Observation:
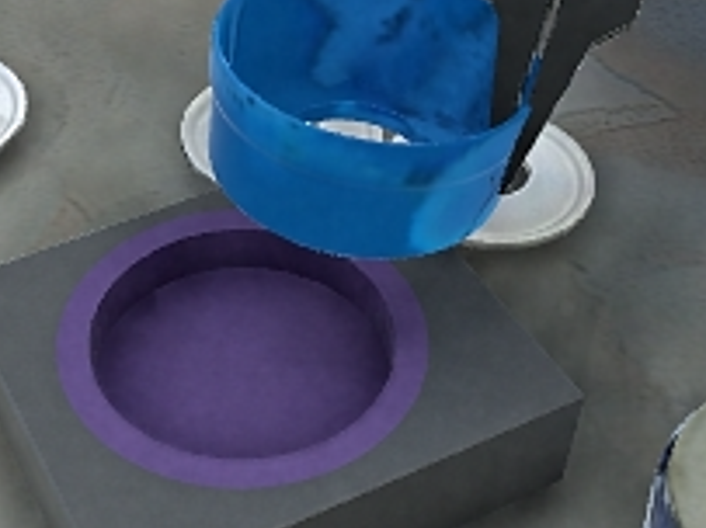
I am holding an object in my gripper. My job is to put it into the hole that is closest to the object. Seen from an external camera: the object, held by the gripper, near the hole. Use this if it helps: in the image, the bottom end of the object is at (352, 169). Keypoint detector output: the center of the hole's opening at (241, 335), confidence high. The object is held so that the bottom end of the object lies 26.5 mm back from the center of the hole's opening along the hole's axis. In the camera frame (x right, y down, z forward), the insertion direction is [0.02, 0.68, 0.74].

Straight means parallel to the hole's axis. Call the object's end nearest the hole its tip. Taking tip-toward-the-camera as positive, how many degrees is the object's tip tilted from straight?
4 degrees
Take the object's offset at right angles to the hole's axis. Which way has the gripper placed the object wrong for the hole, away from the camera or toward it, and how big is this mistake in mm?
Away from the camera, 20 mm.
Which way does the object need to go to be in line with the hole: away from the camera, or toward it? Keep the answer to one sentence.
It needs to go toward the camera.
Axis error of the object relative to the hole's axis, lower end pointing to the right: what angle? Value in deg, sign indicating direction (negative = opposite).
-6
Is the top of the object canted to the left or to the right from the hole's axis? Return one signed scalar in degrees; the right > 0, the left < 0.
+6
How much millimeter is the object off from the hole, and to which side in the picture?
21 mm to the right
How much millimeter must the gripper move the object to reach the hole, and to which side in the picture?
21 mm to the left
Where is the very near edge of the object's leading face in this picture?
(356, 264)
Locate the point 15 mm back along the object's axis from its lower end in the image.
(365, 105)
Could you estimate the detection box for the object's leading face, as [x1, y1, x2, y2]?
[210, 87, 494, 264]
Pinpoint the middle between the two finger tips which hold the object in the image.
(490, 204)
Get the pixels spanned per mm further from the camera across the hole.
3.8
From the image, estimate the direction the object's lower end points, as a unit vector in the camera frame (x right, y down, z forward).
[-0.09, 0.72, 0.69]
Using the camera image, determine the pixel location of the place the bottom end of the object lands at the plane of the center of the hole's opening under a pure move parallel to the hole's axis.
(346, 264)
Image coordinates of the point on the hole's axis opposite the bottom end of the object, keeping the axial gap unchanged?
(240, 240)
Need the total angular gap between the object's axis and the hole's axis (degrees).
7
